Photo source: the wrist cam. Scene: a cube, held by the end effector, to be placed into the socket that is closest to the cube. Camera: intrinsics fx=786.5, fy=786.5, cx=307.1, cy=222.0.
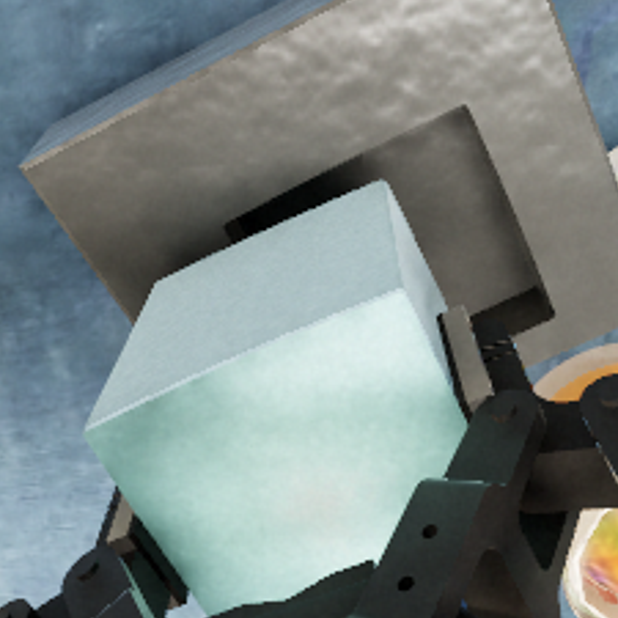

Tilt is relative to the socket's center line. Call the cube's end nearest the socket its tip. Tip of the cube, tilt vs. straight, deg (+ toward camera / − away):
-4°
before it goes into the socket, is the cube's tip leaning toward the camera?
no
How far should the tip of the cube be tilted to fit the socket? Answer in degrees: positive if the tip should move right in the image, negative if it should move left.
-4°
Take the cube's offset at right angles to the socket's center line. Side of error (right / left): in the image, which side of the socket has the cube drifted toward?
Left
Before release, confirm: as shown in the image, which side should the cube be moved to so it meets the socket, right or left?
Right
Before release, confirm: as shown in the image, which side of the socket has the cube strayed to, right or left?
Left
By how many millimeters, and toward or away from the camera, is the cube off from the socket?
7 mm away from the camera.
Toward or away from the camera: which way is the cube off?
Away from the camera
